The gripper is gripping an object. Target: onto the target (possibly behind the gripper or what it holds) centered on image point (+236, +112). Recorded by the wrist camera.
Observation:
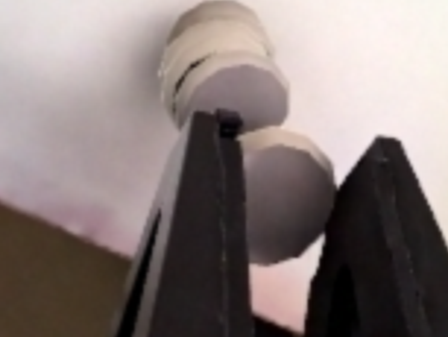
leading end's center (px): x=267, y=189
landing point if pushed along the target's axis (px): x=237, y=111
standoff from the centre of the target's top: 18.4 mm

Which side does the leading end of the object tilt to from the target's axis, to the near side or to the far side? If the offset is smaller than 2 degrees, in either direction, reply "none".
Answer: far side
